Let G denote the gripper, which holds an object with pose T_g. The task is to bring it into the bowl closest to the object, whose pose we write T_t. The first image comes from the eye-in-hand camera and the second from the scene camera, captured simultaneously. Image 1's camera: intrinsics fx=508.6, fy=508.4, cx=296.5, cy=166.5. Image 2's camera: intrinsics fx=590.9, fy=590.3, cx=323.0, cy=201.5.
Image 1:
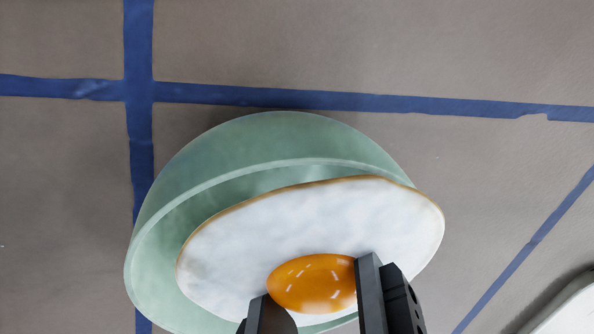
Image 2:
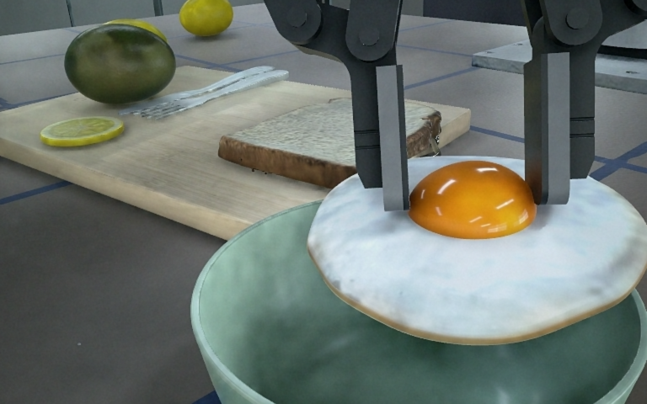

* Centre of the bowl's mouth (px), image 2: [409, 278]
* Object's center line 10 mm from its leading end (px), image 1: [321, 282]

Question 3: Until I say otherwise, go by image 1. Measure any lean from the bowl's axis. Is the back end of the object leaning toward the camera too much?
No

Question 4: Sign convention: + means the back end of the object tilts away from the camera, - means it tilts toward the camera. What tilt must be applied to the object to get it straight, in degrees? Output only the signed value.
-5

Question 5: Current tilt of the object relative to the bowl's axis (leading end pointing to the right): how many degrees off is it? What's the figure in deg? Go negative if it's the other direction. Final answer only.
2
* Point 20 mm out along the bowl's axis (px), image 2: [411, 213]

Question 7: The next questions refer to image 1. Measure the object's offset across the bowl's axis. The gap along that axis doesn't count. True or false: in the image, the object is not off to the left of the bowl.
True

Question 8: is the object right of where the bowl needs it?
yes
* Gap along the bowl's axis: 8.3 mm
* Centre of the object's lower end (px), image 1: [315, 257]
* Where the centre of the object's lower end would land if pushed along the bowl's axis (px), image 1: [311, 238]
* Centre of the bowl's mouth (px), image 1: [285, 270]
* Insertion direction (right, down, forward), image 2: [0.03, 0.91, 0.42]
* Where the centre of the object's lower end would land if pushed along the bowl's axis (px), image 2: [469, 259]
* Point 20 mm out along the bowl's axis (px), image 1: [294, 317]

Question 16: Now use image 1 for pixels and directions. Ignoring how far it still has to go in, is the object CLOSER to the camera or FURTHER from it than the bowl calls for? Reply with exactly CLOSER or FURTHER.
CLOSER

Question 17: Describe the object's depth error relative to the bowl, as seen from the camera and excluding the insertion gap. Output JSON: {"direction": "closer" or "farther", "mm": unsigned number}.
{"direction": "closer", "mm": 17.4}
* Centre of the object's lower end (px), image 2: [471, 234]
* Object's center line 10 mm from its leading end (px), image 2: [472, 203]

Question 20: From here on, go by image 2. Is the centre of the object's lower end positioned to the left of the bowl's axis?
No
